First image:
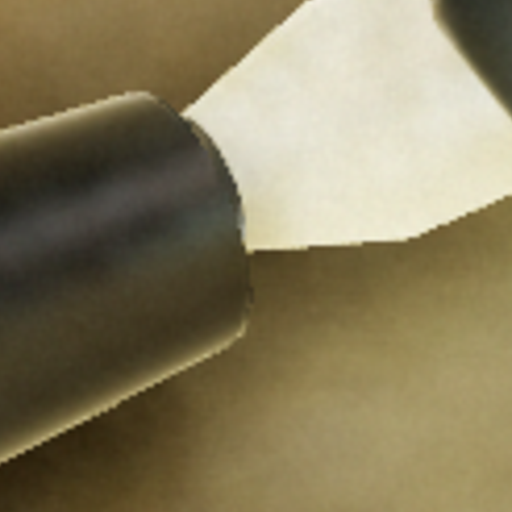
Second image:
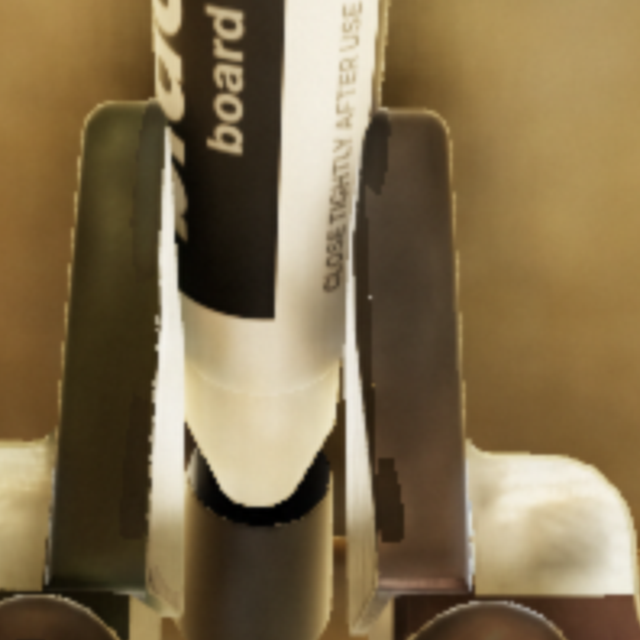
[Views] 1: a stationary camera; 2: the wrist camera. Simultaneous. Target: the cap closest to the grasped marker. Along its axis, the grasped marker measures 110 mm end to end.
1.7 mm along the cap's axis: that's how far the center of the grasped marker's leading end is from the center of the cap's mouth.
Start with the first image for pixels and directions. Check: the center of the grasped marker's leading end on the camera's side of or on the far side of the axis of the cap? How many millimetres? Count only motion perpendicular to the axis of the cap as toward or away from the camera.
1.5 mm to the camera's side
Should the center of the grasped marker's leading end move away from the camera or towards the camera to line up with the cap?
away
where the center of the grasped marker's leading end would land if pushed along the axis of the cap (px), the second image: [257, 487]
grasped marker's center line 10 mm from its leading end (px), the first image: [361, 118]
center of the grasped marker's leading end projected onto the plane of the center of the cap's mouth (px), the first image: [180, 195]
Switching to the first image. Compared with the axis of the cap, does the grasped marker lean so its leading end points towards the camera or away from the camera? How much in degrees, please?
0.6° towards
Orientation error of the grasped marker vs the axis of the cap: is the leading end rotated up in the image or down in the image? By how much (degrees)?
1.4° down
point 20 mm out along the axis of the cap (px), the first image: [488, 94]
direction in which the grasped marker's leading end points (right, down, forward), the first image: [-0.84, 0.36, -0.41]
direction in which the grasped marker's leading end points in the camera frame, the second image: [-0.02, 0.83, 0.56]
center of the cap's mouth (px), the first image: [180, 218]
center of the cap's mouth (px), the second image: [259, 473]
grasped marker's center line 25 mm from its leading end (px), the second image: [263, 285]
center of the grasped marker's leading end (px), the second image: [258, 476]
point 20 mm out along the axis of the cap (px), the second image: [268, 328]
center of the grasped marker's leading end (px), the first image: [207, 184]
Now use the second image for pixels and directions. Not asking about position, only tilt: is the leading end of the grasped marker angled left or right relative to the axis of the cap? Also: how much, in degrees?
1.5° right
